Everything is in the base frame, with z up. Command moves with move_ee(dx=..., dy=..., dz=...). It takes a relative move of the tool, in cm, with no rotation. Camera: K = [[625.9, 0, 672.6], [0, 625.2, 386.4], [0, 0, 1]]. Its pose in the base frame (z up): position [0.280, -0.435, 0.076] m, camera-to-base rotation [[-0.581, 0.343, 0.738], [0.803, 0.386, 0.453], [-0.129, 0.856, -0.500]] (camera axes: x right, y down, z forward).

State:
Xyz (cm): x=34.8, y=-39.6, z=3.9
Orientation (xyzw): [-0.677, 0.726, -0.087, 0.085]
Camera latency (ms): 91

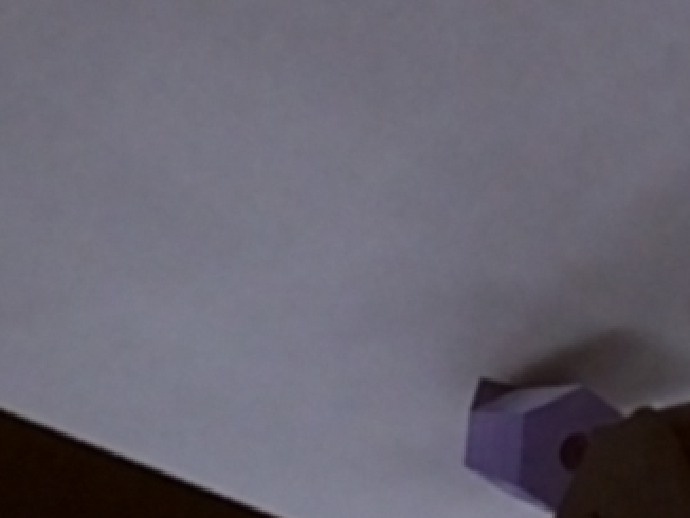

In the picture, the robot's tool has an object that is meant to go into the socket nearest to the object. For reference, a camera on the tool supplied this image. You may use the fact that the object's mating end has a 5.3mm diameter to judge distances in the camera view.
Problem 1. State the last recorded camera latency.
91 ms
